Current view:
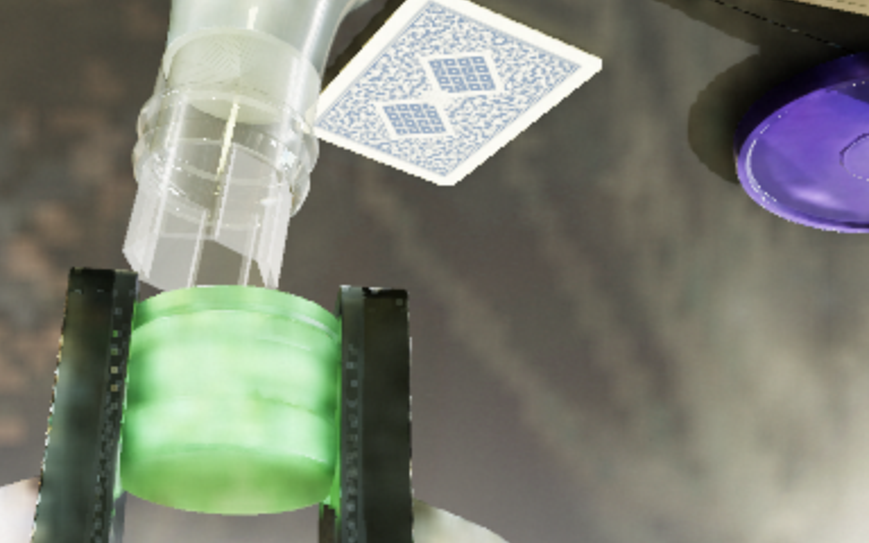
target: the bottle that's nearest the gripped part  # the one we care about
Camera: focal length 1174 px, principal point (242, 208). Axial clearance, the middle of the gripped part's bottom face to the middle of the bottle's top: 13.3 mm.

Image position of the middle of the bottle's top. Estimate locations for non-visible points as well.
(200, 269)

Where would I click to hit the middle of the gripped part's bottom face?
(232, 332)

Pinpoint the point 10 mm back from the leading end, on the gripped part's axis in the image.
(229, 416)

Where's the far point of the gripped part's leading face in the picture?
(223, 373)

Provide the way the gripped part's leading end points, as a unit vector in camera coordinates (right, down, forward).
[0.04, -0.87, 0.50]

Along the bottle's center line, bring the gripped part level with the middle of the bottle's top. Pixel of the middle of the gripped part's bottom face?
(252, 231)

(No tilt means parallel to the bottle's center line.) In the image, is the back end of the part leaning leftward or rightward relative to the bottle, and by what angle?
Rightward, 8°

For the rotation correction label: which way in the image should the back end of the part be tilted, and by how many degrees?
Left, 8°

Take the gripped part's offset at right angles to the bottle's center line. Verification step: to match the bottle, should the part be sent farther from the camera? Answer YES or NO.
YES

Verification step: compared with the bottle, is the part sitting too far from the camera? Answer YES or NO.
NO
